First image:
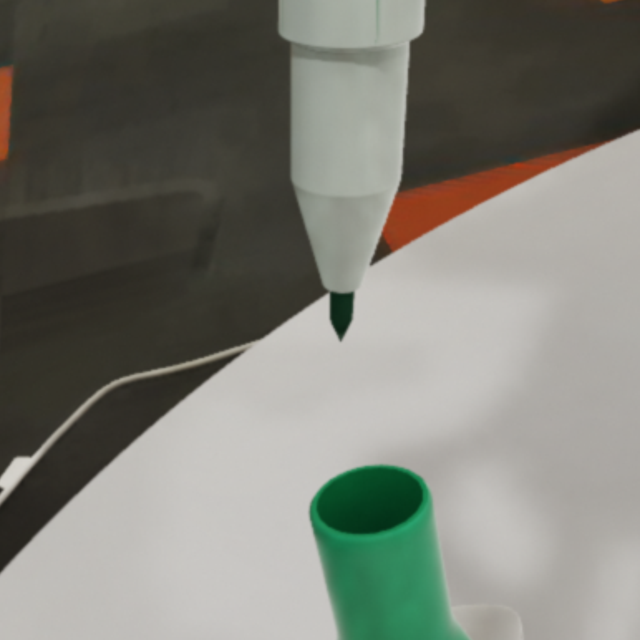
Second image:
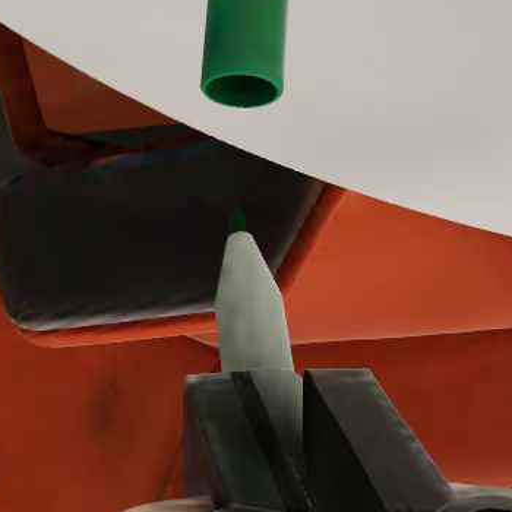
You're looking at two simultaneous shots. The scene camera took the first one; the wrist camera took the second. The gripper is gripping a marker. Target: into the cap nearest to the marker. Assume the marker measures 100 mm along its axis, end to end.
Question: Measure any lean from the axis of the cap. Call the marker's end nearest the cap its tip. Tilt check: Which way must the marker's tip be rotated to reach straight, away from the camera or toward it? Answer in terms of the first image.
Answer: The tip must be rotated 3° away from the camera.
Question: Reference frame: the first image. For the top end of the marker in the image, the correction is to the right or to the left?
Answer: left
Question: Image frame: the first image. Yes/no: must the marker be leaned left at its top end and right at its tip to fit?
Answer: yes
